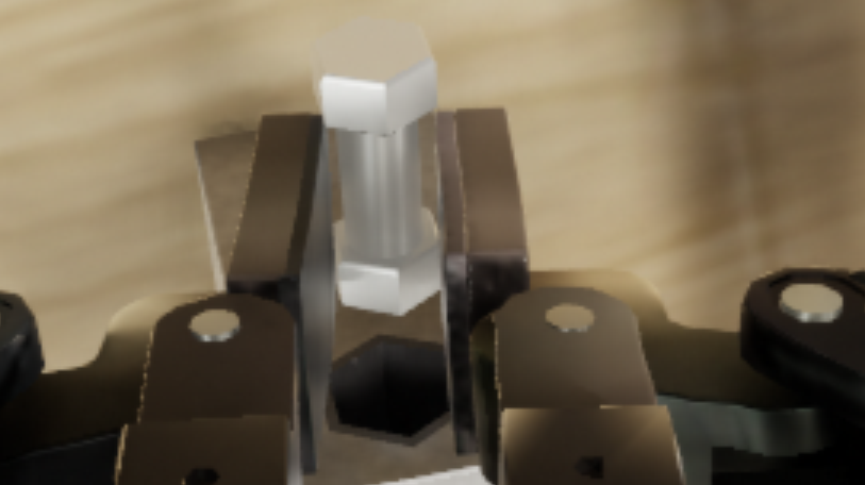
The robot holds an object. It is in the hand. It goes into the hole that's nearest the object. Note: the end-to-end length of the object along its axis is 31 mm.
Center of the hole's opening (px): (395, 388)
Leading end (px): (388, 279)
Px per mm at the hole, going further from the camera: 6.1
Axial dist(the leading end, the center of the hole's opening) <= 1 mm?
No
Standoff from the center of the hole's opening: 10.2 mm
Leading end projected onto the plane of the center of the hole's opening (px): (393, 347)
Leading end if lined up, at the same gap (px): (390, 319)
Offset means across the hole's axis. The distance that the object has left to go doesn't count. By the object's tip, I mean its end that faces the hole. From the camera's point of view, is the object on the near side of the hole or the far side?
The far side.
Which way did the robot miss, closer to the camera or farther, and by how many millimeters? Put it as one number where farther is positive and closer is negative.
+6.7 mm
